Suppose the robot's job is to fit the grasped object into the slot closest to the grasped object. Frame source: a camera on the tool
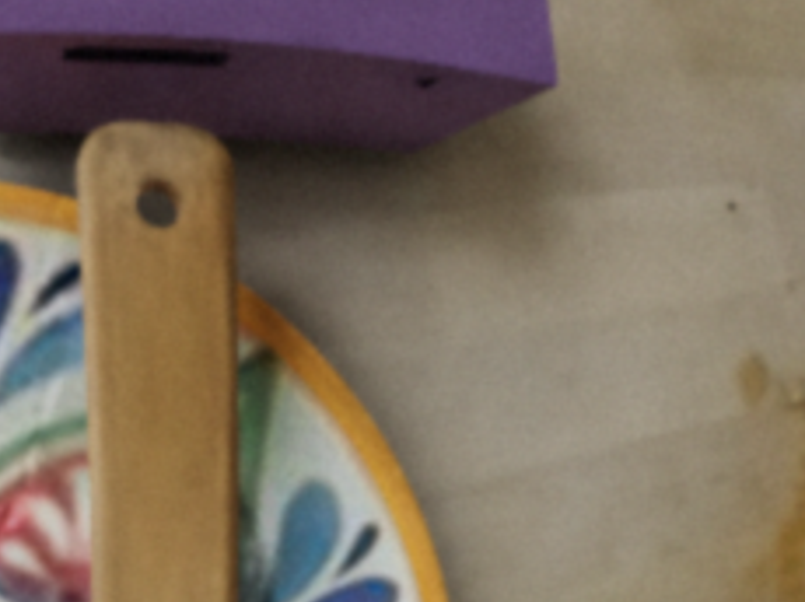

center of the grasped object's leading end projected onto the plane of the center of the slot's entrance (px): (149, 60)
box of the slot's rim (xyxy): [60, 46, 233, 67]
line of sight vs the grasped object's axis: 66°

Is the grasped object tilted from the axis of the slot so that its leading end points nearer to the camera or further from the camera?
further

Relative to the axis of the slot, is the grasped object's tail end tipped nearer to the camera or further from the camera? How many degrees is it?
8° nearer
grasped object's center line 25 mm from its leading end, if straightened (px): (159, 267)
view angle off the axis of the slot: 70°

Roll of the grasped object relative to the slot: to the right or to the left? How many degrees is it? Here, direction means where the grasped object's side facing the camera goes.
2° left

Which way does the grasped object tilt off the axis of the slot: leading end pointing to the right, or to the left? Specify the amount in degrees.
1° right
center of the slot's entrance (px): (146, 55)

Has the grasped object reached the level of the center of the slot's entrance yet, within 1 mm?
no
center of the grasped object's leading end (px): (153, 128)
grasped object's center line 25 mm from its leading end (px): (157, 263)
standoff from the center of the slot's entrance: 13.0 mm
